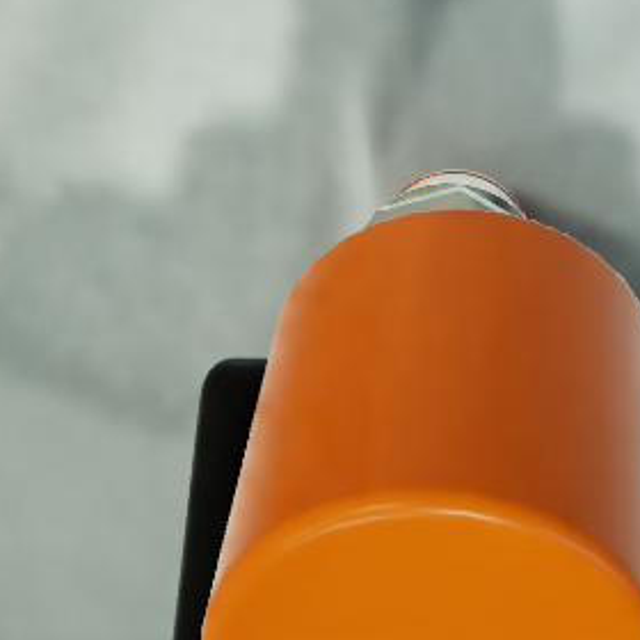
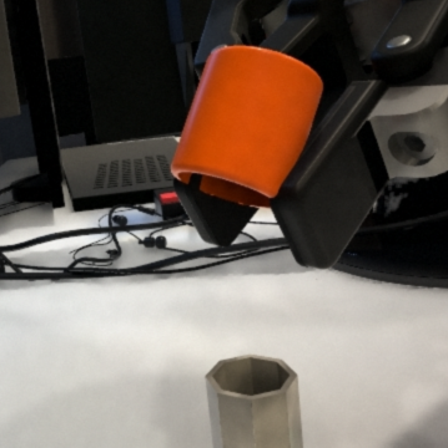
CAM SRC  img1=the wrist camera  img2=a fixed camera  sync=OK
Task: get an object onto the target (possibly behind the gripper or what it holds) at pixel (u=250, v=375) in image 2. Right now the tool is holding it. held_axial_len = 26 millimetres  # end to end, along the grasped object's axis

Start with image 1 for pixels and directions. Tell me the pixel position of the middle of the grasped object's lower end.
[466, 360]
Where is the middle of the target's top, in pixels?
[445, 303]
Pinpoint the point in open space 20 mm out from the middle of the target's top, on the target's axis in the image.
[439, 323]
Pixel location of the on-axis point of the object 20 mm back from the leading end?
[442, 589]
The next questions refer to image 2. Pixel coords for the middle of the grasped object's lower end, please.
[225, 190]
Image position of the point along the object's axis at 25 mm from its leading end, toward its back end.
[262, 78]
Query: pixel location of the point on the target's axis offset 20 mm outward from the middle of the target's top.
[241, 287]
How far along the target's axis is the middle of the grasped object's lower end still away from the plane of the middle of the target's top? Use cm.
4.07 cm
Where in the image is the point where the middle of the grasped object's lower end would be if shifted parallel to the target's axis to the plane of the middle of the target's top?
[243, 370]
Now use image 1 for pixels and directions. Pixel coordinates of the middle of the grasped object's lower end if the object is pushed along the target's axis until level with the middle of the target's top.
[472, 310]
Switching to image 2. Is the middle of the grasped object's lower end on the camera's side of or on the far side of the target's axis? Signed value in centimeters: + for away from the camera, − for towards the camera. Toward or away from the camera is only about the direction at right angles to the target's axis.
0.19
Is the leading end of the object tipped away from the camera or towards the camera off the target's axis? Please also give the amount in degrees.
Towards, 24°
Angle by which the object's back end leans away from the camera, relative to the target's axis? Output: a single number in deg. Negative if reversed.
24
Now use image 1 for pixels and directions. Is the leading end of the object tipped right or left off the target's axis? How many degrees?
Right, 3°
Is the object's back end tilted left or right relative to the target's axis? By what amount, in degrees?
Left, 3°
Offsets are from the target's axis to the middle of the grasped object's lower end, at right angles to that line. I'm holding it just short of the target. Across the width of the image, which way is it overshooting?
To the right.
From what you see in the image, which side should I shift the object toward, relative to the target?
The left
